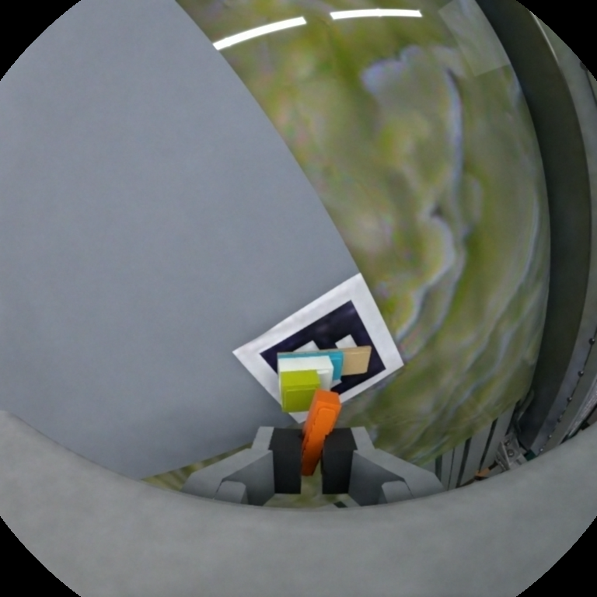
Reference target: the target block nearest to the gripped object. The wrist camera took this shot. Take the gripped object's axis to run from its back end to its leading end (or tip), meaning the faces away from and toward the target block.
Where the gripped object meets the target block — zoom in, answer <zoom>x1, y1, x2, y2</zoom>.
<zoom>240, 380, 370, 510</zoom>
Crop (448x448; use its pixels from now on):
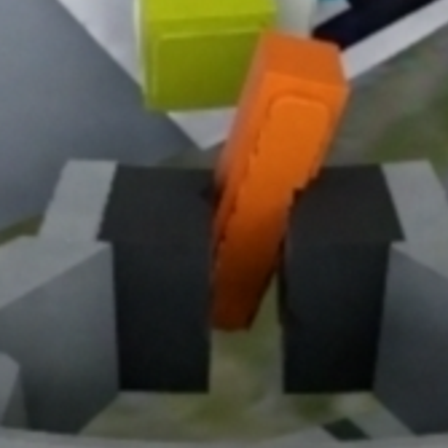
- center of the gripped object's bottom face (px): (256, 163)
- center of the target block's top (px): (212, 73)
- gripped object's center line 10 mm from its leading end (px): (257, 218)
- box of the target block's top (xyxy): [154, 27, 272, 116]
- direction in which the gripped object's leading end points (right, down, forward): [0.04, -0.08, 1.00]
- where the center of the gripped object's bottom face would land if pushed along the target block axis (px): (231, 60)
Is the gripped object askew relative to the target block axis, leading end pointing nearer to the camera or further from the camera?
further
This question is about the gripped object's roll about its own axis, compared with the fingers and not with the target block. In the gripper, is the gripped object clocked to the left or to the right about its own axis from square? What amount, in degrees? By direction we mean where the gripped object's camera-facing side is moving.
right, 15 degrees
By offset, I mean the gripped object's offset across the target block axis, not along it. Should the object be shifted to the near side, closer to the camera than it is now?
No
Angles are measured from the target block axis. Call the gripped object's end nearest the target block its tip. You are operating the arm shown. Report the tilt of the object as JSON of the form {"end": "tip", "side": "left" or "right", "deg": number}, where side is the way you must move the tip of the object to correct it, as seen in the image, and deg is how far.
{"end": "tip", "side": "left", "deg": 7}
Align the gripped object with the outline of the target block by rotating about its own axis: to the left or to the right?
left
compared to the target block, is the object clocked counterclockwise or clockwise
clockwise
